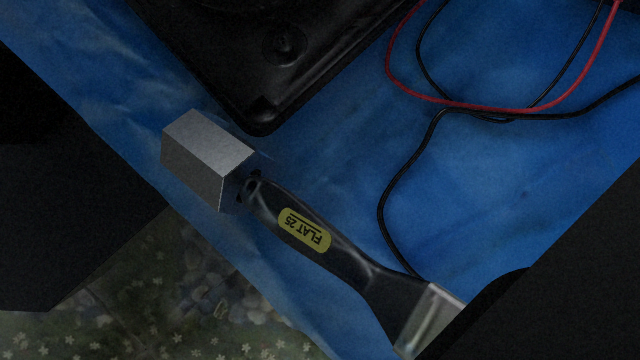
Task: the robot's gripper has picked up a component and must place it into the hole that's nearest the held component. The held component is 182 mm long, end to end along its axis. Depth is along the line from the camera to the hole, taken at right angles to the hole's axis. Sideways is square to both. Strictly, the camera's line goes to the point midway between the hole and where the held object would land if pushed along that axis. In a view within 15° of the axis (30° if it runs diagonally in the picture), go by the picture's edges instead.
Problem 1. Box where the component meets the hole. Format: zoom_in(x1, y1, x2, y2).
zoom_in(190, 80, 370, 260)
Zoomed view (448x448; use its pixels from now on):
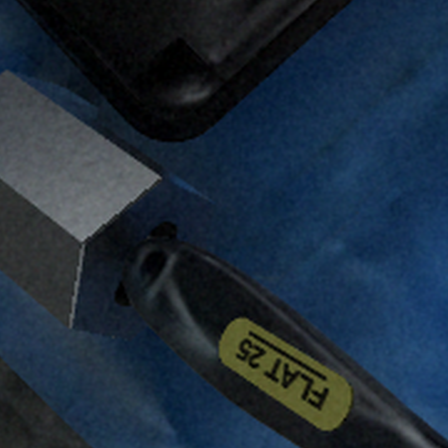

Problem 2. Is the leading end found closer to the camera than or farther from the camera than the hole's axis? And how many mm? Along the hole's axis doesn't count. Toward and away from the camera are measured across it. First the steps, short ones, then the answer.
Leading end at (133, 256), hole at (146, 264)
Gap along the axis ≈ 1.0 mm
Pushed straight in, it lands at (130, 254)
Its miss has a component of 18.7 px closer to the camera
Scale that way ≈ 2.7 px/mm
Offset = 18.7 / 2.7 = 6.9 mm
=> 6.9 mm closer

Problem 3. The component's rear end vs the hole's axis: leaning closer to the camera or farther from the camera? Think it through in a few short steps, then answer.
If it were straight, the component would be seen about 54° from end-on
It's seen about 39° from end-on
Its rear end leans 54 - 39 = 15° closer to the camera, so its leading end points farther from the camera
=> Closer
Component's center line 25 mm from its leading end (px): (198, 305)
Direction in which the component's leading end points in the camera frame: [-0.64, -0.38, 0.67]
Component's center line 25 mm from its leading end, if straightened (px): (213, 318)
